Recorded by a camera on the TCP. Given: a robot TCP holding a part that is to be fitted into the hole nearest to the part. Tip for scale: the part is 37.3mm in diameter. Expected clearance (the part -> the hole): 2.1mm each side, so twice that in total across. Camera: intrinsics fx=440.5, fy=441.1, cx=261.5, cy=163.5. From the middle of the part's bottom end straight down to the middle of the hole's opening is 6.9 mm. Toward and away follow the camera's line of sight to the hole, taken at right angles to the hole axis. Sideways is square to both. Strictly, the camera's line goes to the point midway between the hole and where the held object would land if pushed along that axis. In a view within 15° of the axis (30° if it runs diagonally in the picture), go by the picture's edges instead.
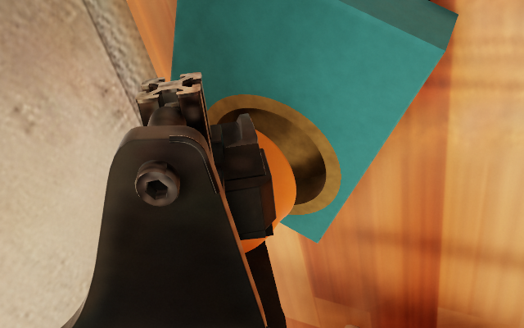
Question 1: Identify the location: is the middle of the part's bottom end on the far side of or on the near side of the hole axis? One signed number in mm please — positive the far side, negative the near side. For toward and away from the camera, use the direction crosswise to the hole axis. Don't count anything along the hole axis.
3.3
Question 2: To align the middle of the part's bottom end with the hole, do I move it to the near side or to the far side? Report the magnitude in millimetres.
Near side, 3.3 mm
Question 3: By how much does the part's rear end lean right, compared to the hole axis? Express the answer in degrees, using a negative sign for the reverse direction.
-11
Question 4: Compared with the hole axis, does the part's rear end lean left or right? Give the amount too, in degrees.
Left, 11 degrees
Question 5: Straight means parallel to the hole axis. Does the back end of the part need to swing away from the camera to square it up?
Yes
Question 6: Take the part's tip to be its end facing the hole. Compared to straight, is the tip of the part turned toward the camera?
No
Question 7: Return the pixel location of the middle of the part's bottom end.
[248, 174]
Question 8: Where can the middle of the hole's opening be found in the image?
[267, 160]
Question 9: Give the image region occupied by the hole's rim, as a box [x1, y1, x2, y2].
[213, 108, 325, 205]
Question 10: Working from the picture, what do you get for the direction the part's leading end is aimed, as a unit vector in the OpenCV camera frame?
[0.54, -0.45, 0.72]
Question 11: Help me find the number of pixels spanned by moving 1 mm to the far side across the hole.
1.9
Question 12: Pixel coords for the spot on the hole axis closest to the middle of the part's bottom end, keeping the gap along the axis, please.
[258, 173]
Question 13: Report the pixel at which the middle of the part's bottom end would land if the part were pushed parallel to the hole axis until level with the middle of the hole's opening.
[257, 161]
